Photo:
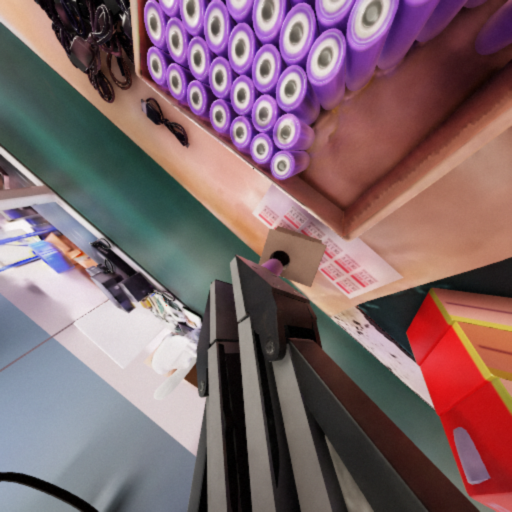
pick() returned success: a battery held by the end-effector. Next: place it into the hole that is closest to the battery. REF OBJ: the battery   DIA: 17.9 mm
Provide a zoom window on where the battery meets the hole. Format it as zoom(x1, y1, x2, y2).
zoom(240, 250, 340, 350)
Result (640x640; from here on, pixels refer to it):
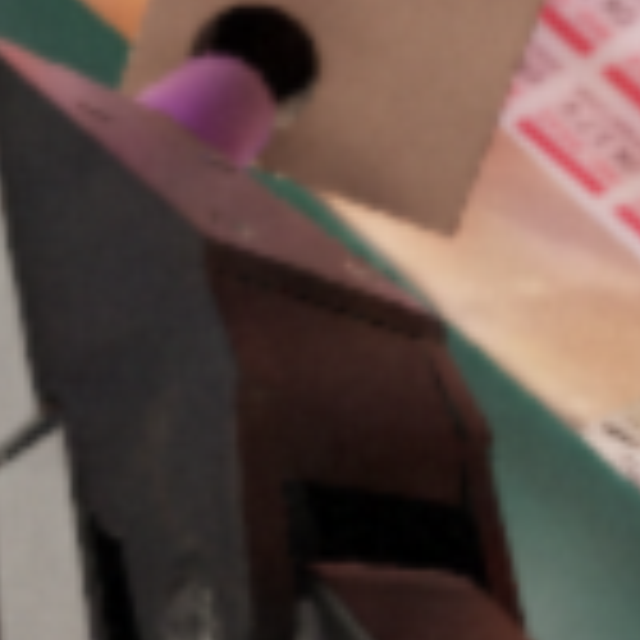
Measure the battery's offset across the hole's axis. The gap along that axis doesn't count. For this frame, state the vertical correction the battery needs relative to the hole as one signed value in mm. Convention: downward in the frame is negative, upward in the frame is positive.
+5.5 mm
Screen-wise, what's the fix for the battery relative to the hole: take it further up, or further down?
Take it further up on the screen.
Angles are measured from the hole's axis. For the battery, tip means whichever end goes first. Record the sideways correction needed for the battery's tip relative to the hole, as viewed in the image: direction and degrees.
Left, 8.6°
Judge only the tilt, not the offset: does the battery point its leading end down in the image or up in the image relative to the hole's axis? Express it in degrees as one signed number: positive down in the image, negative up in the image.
-5.1
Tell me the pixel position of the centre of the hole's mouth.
[252, 68]
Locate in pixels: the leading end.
[220, 108]
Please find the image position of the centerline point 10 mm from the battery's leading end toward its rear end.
[201, 125]
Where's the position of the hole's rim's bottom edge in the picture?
[250, 132]
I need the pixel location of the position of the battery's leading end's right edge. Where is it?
[276, 113]
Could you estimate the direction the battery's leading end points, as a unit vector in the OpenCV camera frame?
[0.39, -0.19, 0.90]
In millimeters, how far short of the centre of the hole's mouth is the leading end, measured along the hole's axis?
Hard to tell when looking along the axis: roughly 6 to 23 mm. A side view would settle it.
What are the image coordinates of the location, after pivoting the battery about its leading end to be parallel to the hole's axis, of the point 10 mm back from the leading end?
[211, 120]
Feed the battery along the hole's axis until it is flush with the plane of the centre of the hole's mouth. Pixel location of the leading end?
[227, 99]
